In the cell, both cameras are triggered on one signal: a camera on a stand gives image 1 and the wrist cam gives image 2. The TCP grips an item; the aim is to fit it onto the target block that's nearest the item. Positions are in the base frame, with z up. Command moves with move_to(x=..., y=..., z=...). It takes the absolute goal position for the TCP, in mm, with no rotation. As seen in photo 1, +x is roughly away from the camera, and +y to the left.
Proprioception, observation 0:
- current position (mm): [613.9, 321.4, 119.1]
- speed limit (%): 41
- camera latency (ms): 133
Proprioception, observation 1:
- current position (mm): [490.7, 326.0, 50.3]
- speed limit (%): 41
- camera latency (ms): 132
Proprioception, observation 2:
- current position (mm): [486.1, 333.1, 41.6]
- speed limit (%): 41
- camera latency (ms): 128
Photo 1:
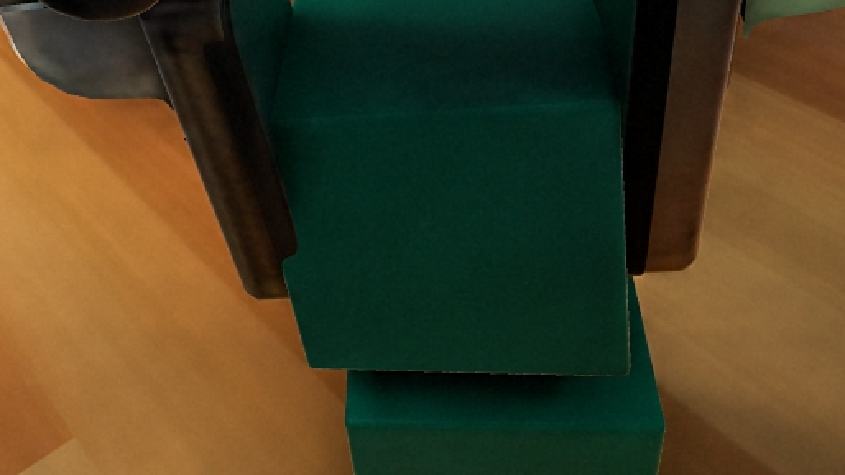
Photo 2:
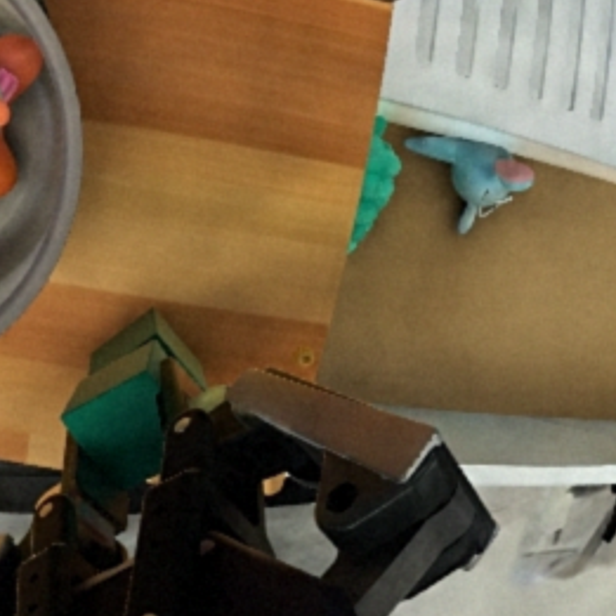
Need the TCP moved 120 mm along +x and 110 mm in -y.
move_to(x=606.1, y=223.1, z=41.6)

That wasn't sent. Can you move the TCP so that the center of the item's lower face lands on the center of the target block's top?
move_to(x=484.5, y=331.2, z=37.7)
